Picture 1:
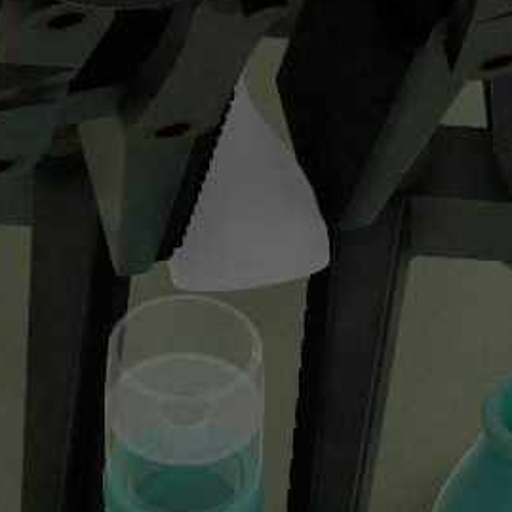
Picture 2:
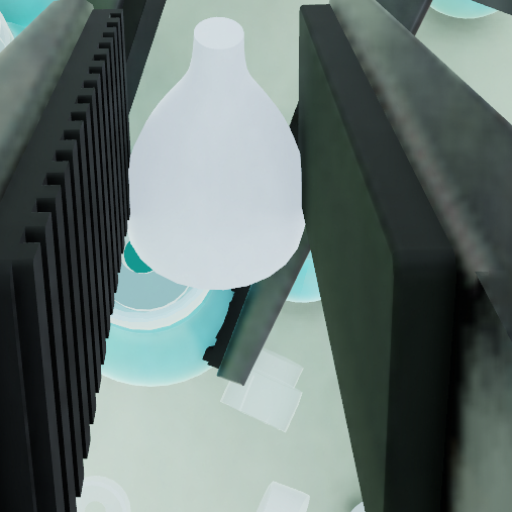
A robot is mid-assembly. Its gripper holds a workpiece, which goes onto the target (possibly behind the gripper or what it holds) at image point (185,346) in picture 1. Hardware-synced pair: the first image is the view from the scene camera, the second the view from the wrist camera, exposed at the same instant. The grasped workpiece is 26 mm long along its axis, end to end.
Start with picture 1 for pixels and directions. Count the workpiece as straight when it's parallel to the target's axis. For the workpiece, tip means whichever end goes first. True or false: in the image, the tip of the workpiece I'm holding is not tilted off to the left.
True

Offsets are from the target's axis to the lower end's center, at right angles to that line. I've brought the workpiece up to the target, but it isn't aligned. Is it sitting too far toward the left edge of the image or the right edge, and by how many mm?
The right edge, 8.2 mm

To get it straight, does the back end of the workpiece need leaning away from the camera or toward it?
Toward the camera

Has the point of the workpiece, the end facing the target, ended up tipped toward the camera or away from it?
Toward the camera

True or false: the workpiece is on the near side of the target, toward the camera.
False

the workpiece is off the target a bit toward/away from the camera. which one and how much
away, 3.4 mm

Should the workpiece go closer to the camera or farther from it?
Closer
